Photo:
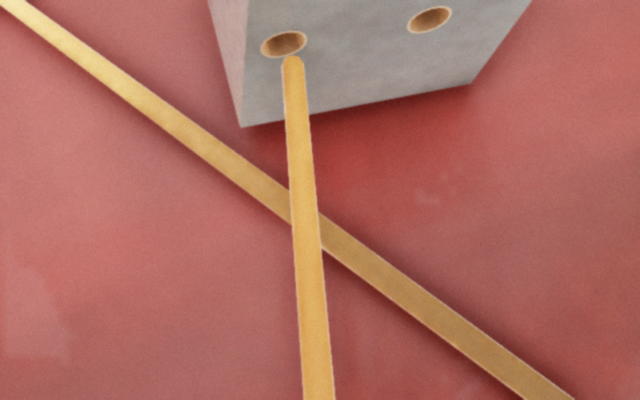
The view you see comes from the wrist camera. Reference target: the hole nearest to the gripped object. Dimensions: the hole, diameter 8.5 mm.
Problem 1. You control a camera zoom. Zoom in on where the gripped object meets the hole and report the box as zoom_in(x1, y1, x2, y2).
zoom_in(220, 20, 420, 220)
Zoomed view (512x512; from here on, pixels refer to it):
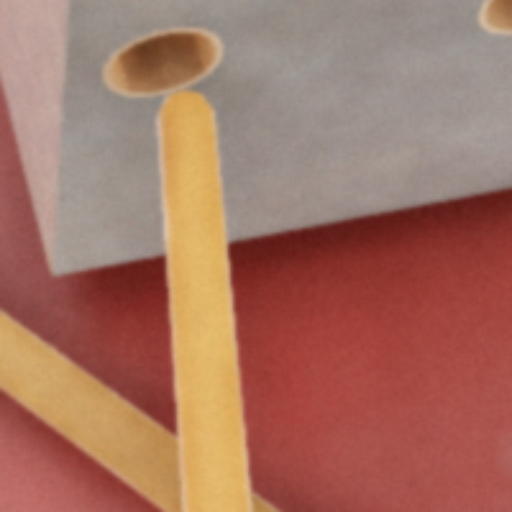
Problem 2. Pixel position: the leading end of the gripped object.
(184, 100)
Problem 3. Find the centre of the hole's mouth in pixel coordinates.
(163, 63)
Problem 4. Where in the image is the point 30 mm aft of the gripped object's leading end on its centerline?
(215, 485)
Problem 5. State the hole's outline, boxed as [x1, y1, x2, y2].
[109, 31, 216, 93]
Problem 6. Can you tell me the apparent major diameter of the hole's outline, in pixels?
109 px
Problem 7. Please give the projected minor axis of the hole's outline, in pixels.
54 px
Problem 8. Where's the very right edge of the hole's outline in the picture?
(217, 47)
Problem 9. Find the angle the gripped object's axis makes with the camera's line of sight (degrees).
62.5°
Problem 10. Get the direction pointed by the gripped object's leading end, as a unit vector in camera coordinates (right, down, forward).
[-0.08, -0.96, 0.27]
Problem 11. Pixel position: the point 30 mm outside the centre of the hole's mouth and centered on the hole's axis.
(264, 418)
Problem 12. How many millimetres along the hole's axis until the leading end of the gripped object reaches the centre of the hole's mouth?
5.3 mm
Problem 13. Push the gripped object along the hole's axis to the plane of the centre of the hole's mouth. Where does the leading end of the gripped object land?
(167, 40)
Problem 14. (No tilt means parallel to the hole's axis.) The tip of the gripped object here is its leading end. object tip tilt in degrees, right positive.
10.4
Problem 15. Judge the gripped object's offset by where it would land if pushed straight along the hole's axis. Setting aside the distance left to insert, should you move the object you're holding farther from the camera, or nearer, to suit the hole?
Farther
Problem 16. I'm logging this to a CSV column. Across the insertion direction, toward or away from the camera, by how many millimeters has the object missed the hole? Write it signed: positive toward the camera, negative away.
3.3
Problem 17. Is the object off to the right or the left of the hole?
It's off to the right.
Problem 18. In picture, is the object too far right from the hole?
Yes
